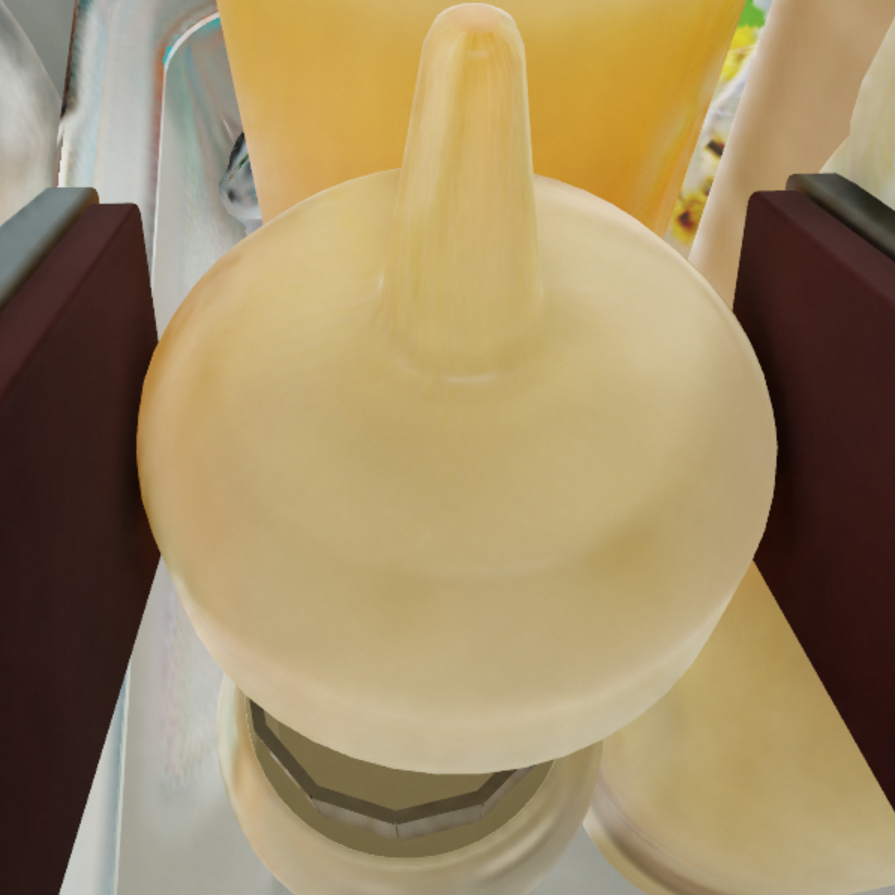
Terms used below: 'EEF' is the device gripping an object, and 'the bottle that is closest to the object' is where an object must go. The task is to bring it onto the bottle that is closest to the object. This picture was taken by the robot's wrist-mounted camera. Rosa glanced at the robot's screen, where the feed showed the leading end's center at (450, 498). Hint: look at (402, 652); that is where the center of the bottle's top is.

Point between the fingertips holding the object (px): (445, 351)
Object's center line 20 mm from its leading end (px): (459, 330)
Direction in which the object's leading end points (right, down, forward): [0.00, 0.57, 0.82]
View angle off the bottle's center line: 17°

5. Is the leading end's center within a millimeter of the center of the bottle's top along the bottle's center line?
No
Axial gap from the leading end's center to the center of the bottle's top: 43.1 mm
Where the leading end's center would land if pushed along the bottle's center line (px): (448, 659)

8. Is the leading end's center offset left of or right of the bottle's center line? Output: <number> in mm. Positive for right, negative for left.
5.1

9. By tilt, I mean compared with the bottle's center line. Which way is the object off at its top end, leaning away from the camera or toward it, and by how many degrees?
Away from the camera, 5°

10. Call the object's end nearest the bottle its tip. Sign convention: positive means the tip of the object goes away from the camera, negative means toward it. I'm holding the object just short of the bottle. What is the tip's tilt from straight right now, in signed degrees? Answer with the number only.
-5

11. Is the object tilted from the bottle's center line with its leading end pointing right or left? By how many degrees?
2° left

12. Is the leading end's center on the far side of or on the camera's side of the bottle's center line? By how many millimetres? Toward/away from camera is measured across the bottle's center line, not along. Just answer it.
1.1 mm to the camera's side
